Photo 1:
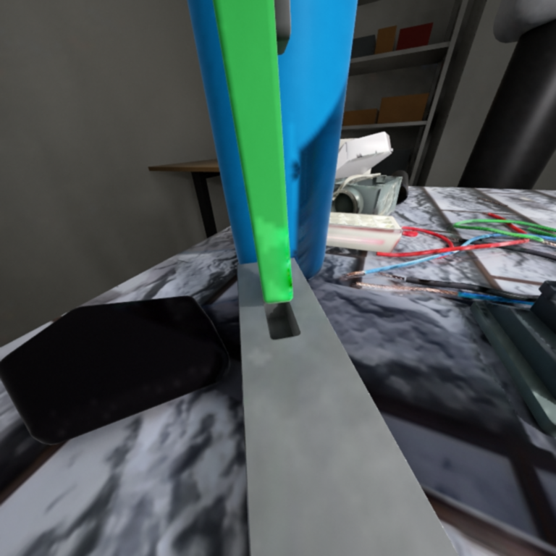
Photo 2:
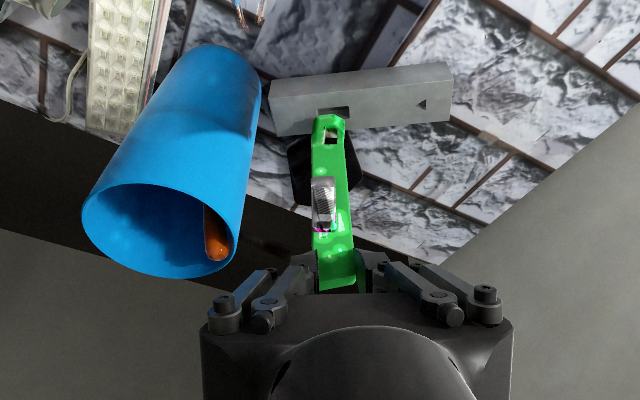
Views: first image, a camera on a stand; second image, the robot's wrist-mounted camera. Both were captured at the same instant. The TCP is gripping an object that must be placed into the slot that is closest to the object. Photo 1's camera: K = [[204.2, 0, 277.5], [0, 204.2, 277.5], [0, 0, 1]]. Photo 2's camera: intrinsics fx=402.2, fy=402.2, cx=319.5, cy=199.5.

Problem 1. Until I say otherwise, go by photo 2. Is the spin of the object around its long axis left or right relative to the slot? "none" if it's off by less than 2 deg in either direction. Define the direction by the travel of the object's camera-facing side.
right
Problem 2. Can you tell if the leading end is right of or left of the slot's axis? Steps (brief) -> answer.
Leading end at (328, 118), slot at (332, 113)
Gap along the axis ≈ 6.8 mm
Pushed straight in, it lands at (328, 114)
Its miss has a component of 4.7 px left
Scale that way ≈ 1.24 px/mm
Offset = 4.7 / 1.24 = 3.8 mm
Final answer: left
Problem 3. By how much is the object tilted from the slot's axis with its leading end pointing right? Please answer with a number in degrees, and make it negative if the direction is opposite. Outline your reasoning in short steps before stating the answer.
Leading end at (328, 118)
50 mm back along its center line: (328, 161)
If it were straight, that would be at (328, 158)
The difference has a component of 0.6 px right
At about 1.41 px/mm, that's 0.6 / 1.41 = 0.4 mm
Its tail end leans asin(0.4 / 50) = 0° that way
Final answer: 0
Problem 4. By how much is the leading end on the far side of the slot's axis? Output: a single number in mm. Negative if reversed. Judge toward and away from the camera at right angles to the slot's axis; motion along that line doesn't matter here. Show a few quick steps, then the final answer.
Photo 2: leading end at (328, 118), slot at (332, 113)
Photo 1: leading end at (278, 296), slot at (279, 313)
Let g be the gap along the axis, d the offset away from photo 2's camera, and s the offset to the right in photo 2
s ≈ -3.8 mm
In photo 2 it looks 3.7 mm out along the axis: 0.54 g + 0.84 d + 0.01 s = 3.7
In photo 1 it looks 7.5 mm out along the axis: 0.73 g - 0.04 d - 0.69 s = 7.5
Solving: g = 6.7 mm, d = 0.1 mm
Final answer: 0.1
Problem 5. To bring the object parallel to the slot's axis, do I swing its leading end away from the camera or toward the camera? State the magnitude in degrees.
away, 3 deg
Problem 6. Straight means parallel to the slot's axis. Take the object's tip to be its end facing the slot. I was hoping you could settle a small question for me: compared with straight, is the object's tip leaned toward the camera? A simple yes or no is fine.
Yes
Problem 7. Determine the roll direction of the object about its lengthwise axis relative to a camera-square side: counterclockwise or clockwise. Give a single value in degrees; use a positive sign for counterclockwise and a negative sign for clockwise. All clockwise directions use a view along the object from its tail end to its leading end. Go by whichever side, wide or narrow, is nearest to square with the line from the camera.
-1
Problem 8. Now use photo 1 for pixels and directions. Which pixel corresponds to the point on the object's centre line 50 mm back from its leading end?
(262, 163)
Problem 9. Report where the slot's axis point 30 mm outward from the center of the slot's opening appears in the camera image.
(277, 250)
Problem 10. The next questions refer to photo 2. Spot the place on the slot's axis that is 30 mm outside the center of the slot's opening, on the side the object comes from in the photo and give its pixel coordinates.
(333, 135)
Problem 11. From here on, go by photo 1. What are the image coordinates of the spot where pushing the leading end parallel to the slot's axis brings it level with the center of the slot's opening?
(278, 308)
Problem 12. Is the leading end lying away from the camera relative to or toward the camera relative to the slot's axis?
away
